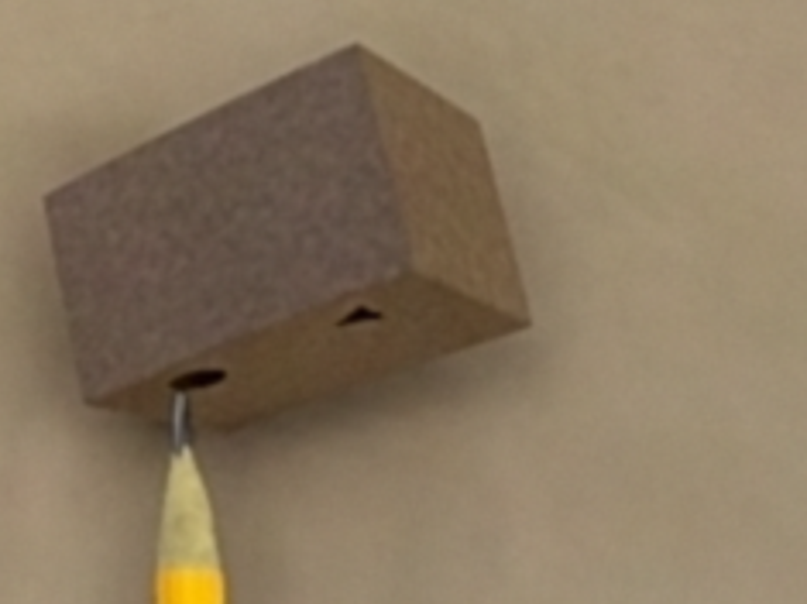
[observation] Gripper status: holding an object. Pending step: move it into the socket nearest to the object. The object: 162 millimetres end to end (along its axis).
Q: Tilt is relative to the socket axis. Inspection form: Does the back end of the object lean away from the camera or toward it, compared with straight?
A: The back end leans 15° toward the camera.
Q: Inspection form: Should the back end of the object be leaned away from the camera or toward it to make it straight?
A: The back end should be leaned 15° away from the camera.
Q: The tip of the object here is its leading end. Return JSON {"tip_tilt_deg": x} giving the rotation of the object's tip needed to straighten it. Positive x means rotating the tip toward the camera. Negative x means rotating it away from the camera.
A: {"tip_tilt_deg": 15}
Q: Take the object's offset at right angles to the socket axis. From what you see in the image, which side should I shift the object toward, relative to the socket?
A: The right
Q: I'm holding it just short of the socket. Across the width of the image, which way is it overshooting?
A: To the left.
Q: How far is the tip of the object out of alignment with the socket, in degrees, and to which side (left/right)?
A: 7 degrees, right
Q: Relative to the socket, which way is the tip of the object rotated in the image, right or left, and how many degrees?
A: Right, 7 degrees
